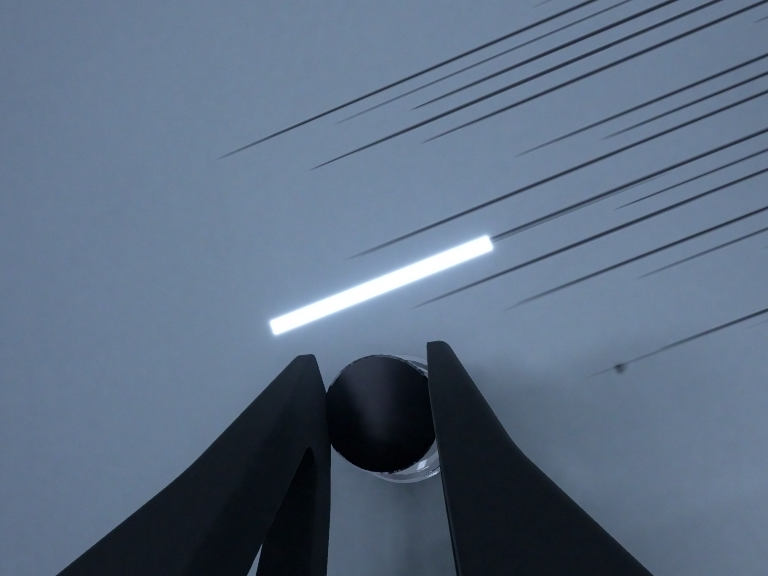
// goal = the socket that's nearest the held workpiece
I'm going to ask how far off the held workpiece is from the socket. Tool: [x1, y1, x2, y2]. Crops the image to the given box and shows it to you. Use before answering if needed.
[260, 270, 530, 540]
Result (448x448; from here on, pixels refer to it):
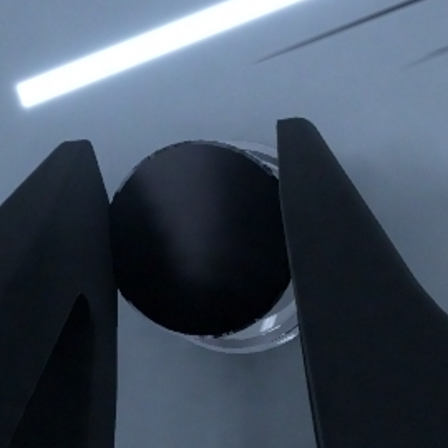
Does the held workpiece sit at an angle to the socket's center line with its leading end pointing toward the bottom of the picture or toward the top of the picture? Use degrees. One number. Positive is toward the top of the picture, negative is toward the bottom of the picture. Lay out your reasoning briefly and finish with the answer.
Leading end at (203, 234)
10 mm back along its center line: (191, 248)
If it were straight, that would be at (190, 248)
The difference has a component of 0.7 px toward the bottom of the picture
At about 10.83 px/mm, that's 0.7 / 10.83 = 0.1 mm
Its back end leans asin(0.1 / 10) = 1° that way, so its leading end points toward the top of the picture
Final answer: 1
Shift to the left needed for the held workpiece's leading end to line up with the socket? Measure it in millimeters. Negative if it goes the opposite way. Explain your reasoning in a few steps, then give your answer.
Leading end at (203, 234), socket at (231, 252)
Gap along the axis ≈ 28.3 mm
Pushed straight in, it lands at (228, 208)
Its miss has a component of 3.0 px to the left
Scale that way ≈ 7.31 px/mm
Offset = 3.0 / 7.31 = 0.4 mm
Final answer: -0.4
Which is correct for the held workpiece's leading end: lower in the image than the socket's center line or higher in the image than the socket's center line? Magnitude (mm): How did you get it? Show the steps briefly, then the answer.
Leading end at (203, 234), socket at (231, 252)
Gap along the axis ≈ 28.3 mm
Pushed straight in, it lands at (228, 208)
Its miss has a component of 43.3 px toward the top of the picture
Scale that way ≈ 7.47 px/mm
Offset = 43.3 / 7.47 = 5.8 mm
Final answer: 5.8 mm higher
